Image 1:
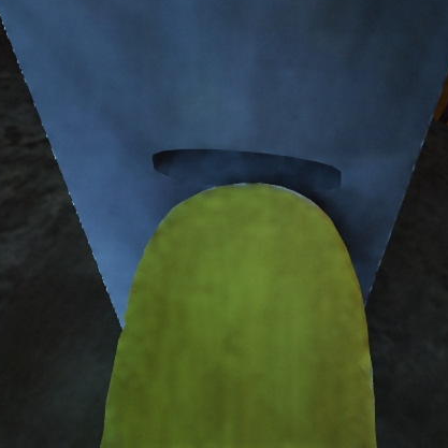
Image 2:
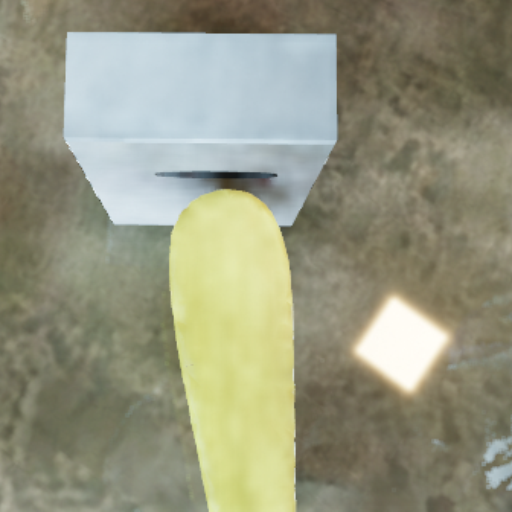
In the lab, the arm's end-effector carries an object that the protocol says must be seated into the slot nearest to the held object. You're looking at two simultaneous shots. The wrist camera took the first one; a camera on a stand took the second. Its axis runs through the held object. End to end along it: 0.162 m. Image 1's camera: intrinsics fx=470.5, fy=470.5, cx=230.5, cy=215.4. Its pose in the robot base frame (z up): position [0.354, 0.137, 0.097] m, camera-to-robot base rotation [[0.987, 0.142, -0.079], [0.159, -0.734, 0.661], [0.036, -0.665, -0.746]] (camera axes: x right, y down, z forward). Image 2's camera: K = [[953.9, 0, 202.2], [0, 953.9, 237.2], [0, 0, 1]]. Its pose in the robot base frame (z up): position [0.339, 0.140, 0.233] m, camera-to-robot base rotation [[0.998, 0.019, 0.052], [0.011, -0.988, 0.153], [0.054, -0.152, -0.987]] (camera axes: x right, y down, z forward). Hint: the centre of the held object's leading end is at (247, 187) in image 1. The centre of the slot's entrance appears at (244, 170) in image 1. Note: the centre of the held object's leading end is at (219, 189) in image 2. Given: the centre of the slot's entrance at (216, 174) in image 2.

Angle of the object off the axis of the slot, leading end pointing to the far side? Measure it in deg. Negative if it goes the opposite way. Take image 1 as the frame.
0
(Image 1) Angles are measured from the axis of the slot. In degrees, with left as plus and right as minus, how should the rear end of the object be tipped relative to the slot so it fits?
+8°
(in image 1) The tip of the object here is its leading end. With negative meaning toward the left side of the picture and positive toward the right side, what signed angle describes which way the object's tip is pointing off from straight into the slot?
-8°
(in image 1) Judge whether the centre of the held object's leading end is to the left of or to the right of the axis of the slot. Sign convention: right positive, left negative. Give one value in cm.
0.1
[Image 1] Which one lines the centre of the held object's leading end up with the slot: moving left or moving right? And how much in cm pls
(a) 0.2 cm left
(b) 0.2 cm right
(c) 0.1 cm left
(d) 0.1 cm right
c
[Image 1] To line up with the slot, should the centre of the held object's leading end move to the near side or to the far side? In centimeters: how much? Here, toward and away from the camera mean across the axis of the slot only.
0.0 cm
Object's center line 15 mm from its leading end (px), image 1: (246, 299)
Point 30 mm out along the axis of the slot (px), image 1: (191, 424)
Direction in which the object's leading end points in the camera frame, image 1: [0.03, -0.76, 0.65]
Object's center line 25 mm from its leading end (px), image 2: (237, 323)
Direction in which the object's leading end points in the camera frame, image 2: [-0.12, -0.98, 0.13]
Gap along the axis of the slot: 0.3 cm
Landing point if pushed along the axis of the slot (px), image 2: (220, 174)
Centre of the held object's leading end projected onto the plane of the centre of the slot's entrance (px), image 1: (250, 170)
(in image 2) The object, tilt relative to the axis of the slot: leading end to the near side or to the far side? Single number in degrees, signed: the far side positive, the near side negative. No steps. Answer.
-1
